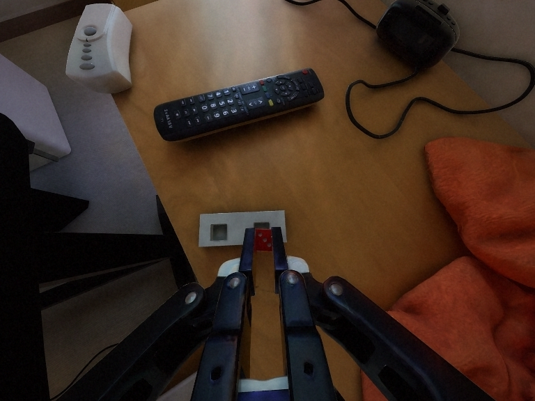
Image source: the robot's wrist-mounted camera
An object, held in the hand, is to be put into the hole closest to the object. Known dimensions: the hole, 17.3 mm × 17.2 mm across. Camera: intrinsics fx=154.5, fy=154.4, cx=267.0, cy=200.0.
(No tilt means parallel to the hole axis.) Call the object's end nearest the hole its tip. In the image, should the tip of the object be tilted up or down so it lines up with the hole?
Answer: up
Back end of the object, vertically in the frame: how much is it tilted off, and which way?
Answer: 9°, up
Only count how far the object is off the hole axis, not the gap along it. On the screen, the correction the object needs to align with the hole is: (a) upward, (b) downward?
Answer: (a) upward
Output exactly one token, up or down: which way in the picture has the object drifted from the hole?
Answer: down
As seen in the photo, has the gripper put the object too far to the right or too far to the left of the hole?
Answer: It has put it too far to the right.
